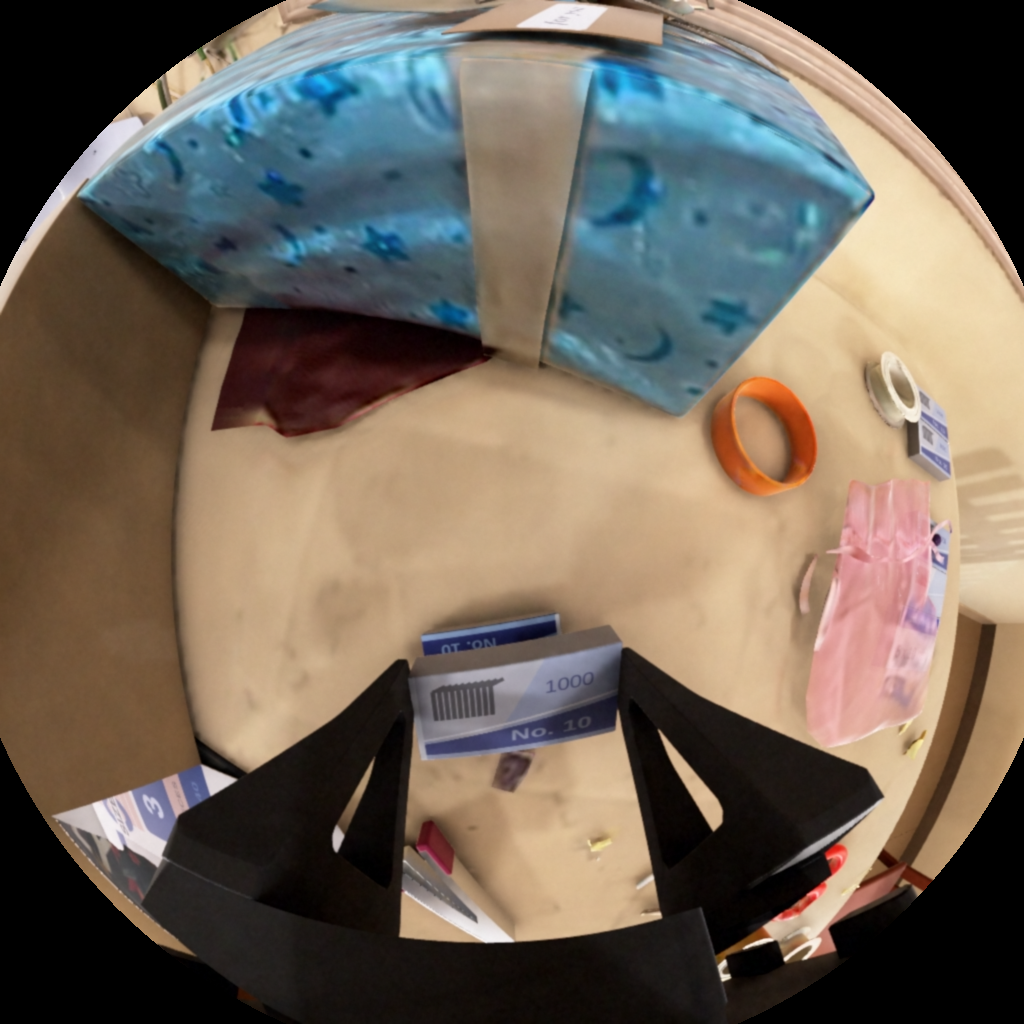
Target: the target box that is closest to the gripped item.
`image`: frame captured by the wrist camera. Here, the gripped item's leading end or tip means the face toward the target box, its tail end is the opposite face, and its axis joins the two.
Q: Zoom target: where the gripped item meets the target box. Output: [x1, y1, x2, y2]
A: [390, 480, 740, 830]
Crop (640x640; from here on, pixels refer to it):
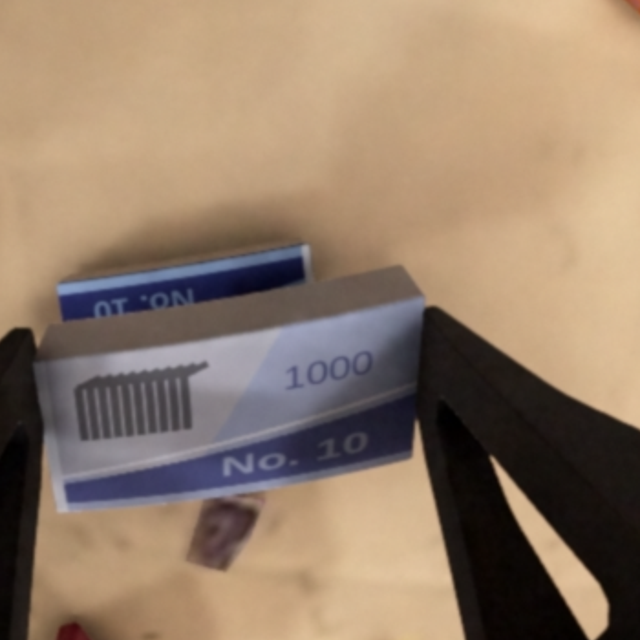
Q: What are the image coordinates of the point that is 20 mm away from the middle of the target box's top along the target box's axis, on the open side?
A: (191,372)
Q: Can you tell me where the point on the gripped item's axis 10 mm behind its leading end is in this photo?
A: (228,412)
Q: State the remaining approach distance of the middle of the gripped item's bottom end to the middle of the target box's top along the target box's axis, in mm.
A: Hard to tell from nearly end-on: roughly 18 to 34 mm. A side view would settle it.
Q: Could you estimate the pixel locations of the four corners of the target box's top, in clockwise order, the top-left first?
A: (50,282), (309,241), (334,397), (81,436)
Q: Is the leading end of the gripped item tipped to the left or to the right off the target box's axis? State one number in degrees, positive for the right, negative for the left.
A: -1
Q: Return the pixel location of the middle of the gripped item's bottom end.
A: (225,379)
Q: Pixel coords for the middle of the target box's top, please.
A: (193,345)
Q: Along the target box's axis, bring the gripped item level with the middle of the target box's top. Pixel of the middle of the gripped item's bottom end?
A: (221,344)
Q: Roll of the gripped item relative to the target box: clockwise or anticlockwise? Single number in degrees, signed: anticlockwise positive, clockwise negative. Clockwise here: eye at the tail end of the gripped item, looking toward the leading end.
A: 0
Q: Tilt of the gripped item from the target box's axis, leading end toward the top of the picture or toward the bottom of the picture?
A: Up
